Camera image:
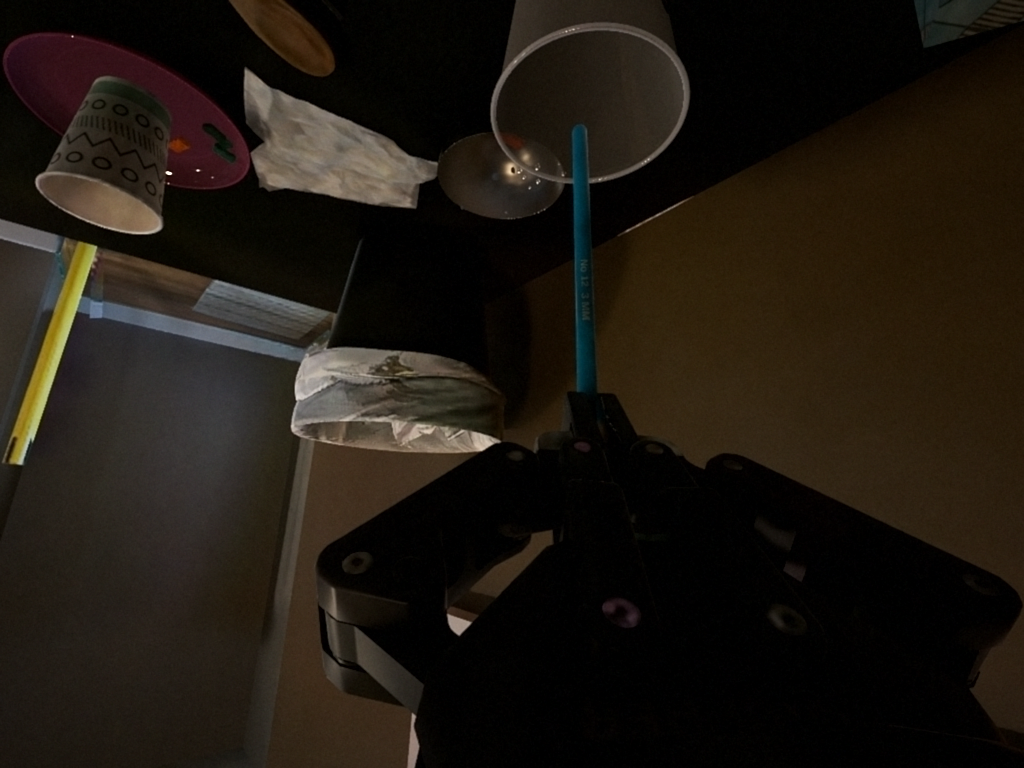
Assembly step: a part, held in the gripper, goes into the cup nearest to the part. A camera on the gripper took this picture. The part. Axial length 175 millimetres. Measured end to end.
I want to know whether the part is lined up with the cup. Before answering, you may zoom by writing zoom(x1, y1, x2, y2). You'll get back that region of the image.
zoom(390, 0, 770, 380)
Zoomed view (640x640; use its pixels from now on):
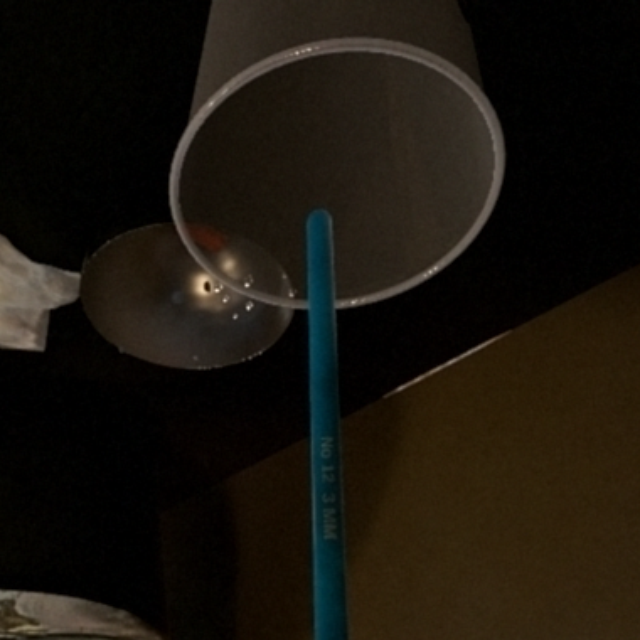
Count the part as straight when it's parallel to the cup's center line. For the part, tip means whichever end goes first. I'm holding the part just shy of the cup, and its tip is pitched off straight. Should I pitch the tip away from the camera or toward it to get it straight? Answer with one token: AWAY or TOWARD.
TOWARD
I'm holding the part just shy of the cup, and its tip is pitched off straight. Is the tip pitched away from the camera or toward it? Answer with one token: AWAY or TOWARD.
AWAY
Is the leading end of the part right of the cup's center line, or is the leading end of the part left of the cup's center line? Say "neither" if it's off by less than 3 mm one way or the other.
Left
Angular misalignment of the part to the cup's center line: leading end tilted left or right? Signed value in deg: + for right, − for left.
-1
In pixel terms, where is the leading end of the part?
(319, 219)
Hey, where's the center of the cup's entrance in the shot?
(332, 202)
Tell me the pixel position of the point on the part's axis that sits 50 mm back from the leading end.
(322, 338)
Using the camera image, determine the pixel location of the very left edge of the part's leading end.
(307, 220)
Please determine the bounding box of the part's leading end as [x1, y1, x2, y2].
[307, 208, 331, 230]
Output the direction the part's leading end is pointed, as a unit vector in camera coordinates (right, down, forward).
[0.05, -0.89, 0.46]
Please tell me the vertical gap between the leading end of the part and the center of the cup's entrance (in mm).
5.8 mm
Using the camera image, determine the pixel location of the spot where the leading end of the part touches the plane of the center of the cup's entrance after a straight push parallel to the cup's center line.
(319, 203)
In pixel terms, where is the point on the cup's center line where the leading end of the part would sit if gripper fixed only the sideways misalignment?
(332, 218)
